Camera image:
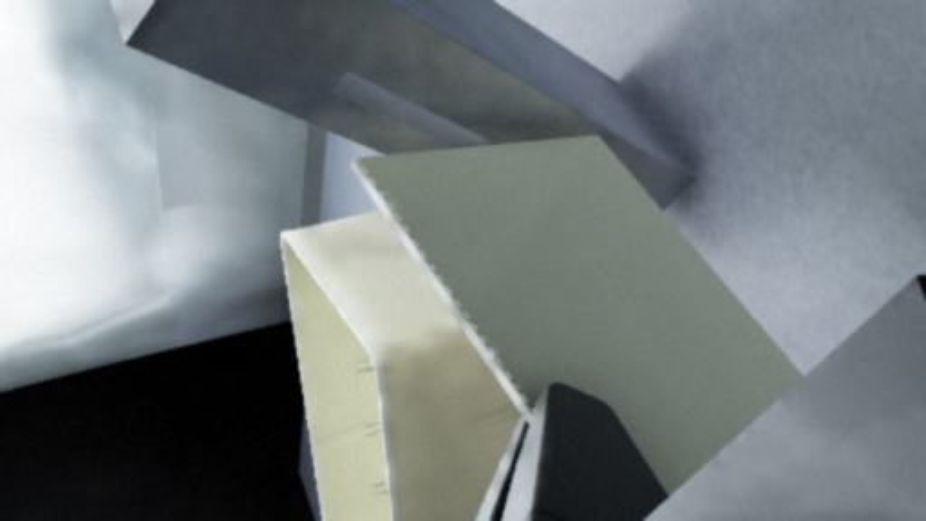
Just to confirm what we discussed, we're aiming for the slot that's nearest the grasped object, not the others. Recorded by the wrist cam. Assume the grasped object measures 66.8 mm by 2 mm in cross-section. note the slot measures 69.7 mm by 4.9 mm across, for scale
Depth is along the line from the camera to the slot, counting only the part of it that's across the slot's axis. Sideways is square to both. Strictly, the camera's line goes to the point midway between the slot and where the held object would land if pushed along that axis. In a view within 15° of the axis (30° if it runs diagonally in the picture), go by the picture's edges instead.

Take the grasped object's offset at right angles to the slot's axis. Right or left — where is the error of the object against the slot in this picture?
Right
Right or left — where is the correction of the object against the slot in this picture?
Left
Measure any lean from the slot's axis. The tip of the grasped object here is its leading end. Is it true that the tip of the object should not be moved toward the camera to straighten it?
Yes
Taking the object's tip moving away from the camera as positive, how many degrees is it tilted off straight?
-12°
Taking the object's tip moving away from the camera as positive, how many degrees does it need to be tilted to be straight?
12°
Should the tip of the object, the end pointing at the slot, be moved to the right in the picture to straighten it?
Yes
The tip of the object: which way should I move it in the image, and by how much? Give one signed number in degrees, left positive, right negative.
-5°
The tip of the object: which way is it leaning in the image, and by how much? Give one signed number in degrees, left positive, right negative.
5°
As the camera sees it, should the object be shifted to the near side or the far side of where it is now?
the far side
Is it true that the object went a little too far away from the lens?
No
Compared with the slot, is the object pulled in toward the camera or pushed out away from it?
Pulled in
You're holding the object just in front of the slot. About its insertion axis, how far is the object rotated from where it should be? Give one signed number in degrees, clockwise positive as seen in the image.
-18°
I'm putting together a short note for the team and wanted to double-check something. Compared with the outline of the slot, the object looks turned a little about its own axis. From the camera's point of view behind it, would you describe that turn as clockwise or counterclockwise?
Counterclockwise
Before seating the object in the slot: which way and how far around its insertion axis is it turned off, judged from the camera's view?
counterclockwise 18°
